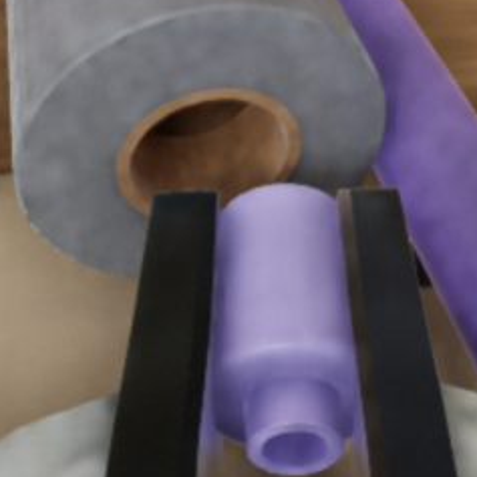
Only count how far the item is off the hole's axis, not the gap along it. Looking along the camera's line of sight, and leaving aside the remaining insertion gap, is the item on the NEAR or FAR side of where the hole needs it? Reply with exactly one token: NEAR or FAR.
NEAR

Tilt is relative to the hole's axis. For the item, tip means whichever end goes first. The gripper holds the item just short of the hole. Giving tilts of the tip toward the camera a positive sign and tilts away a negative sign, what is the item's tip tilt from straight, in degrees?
-5.0°

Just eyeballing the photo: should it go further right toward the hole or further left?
It should go further left.

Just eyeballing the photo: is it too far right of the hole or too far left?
It's too far right.

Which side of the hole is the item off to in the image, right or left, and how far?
Right, 5.8 mm

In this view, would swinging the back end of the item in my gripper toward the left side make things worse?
Yes

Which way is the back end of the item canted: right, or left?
It's canted left.
